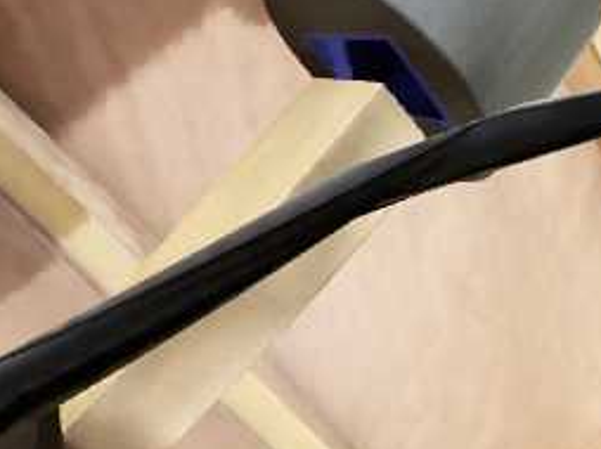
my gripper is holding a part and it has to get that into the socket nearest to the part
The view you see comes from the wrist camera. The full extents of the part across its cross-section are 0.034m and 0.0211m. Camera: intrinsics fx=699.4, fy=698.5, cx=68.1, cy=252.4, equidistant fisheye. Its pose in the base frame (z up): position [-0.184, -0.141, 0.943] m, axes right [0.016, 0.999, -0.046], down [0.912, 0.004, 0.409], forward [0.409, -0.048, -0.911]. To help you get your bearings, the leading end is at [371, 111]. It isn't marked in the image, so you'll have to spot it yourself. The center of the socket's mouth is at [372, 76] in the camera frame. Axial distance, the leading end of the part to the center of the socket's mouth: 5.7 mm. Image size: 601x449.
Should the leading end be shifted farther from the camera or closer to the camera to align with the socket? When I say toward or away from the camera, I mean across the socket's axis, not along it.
closer
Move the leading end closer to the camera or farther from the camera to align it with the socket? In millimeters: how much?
2 mm closer
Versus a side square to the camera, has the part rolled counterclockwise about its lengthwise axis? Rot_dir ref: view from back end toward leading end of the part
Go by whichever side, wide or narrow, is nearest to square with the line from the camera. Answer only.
no
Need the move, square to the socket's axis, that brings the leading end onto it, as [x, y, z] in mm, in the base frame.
[-4.0, -4.0, 0.1]
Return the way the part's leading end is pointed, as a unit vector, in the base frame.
[-0.71, 0.67, -0.22]
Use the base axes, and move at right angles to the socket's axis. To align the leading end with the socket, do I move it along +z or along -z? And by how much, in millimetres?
0 mm
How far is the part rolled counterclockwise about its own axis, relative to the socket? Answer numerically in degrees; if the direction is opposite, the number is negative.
+2
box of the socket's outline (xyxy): [307, 39, 445, 121]
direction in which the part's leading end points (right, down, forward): [0.67, -0.74, -0.12]
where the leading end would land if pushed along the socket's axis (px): [386, 94]
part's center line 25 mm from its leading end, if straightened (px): [301, 190]
